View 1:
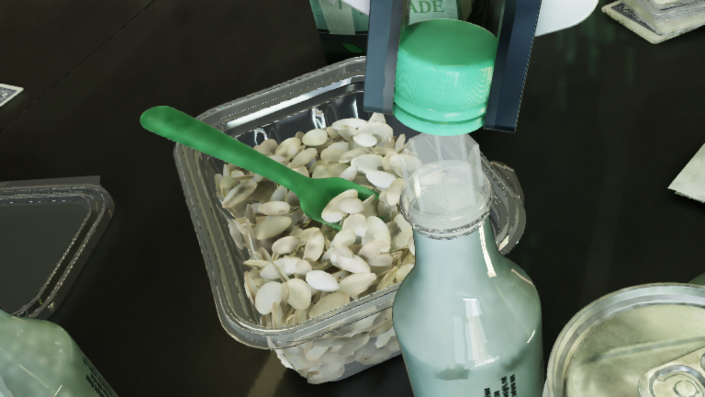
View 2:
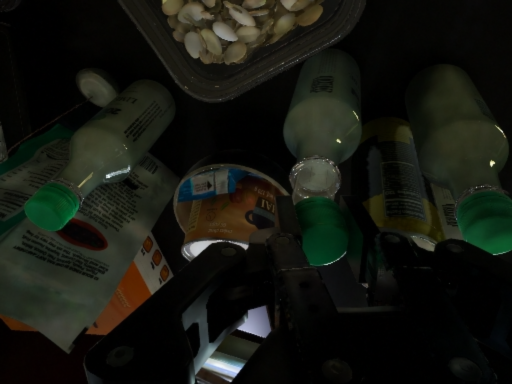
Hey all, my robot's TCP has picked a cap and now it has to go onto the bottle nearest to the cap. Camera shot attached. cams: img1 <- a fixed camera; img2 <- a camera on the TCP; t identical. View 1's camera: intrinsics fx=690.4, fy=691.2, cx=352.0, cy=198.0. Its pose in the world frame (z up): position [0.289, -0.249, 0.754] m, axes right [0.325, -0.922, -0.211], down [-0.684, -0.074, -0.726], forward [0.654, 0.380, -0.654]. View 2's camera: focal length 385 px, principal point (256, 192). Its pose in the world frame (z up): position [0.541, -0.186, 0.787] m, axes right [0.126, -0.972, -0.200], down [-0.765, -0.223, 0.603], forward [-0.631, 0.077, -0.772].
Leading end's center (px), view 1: (440, 107)
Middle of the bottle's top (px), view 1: (438, 151)
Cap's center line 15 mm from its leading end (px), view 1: (446, 53)
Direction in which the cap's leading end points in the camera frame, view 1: [-0.02, 0.76, 0.65]
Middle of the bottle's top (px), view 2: (312, 199)
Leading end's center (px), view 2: (314, 218)
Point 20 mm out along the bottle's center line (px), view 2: (308, 227)
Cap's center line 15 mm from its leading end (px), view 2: (319, 240)
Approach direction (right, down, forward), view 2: [0.20, -0.60, 0.77]
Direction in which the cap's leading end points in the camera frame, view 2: [-0.03, -0.56, 0.83]
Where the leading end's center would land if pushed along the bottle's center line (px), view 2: (316, 199)
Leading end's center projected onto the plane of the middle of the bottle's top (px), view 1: (446, 150)

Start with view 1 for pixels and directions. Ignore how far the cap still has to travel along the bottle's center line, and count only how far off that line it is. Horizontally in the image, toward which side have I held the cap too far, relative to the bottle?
The right.

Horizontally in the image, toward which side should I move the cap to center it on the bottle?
The left.

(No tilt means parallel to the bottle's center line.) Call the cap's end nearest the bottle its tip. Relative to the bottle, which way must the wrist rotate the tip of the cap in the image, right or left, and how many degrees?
Right, 14 degrees

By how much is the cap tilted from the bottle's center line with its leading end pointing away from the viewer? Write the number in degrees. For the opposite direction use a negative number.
-1

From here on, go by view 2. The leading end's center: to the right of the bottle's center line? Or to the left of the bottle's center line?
Right

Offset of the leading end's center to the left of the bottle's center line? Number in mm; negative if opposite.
-2.2

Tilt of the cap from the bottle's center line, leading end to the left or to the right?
Left
